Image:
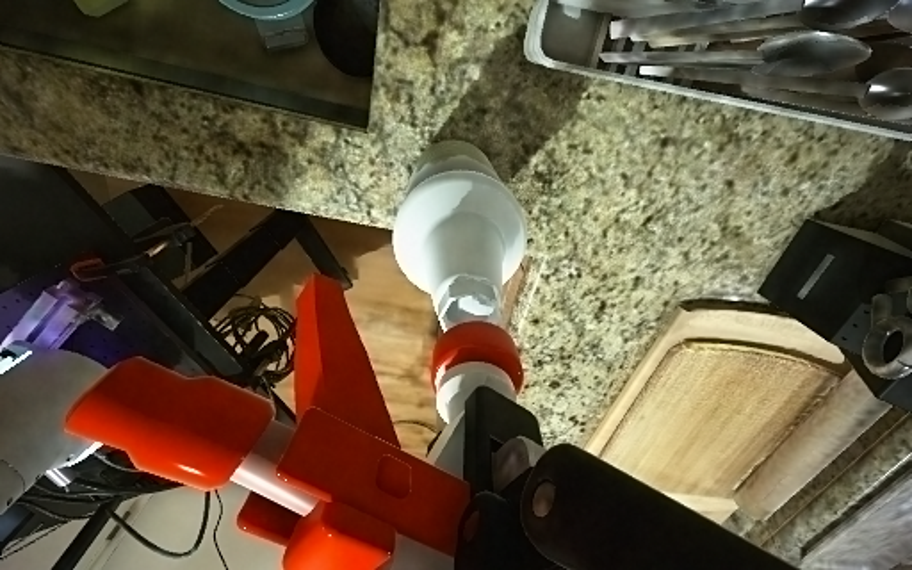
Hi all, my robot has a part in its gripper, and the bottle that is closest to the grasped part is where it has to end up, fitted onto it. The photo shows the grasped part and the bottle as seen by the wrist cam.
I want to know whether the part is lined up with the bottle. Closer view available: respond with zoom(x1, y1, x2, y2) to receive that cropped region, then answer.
zoom(400, 250, 580, 430)
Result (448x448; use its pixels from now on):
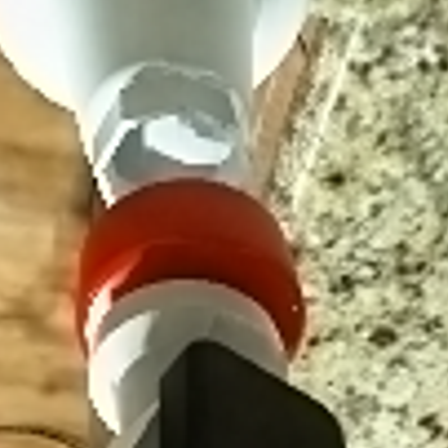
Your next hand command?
Swing the part's tail end 4.6° to the far side, pivoting on its leading end. Move the part 5 mm to the near side. Then slide it straight on.
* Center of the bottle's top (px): (174, 174)
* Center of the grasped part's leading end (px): (185, 270)
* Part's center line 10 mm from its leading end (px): (189, 311)
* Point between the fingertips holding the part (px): (201, 447)
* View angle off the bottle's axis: 34.5°
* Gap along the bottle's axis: 20 mm
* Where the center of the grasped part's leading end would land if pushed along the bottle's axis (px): (175, 196)
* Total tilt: 4.7°
